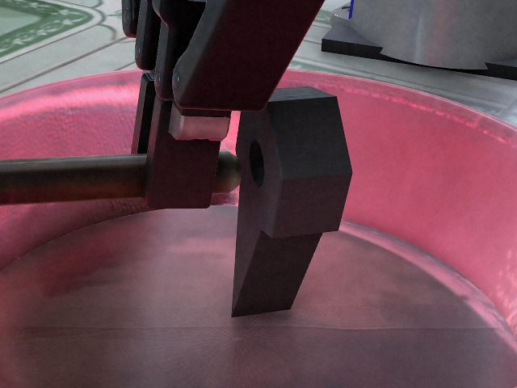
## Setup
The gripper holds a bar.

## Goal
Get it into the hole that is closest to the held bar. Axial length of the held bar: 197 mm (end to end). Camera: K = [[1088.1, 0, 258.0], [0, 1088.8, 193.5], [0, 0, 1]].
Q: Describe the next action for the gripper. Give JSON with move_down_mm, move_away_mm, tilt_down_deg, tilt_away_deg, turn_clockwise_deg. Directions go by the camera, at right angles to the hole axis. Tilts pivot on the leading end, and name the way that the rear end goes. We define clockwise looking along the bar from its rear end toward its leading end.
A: {"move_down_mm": -2.2, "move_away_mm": 0.9, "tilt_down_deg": 3, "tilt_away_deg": 3, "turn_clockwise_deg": 0}
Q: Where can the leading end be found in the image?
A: (240,171)
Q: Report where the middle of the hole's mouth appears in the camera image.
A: (256,163)
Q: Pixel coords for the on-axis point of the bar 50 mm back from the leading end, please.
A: (98,178)
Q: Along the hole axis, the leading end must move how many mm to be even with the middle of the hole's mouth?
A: 6 mm
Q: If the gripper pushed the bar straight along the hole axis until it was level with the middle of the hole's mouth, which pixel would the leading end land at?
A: (258,169)
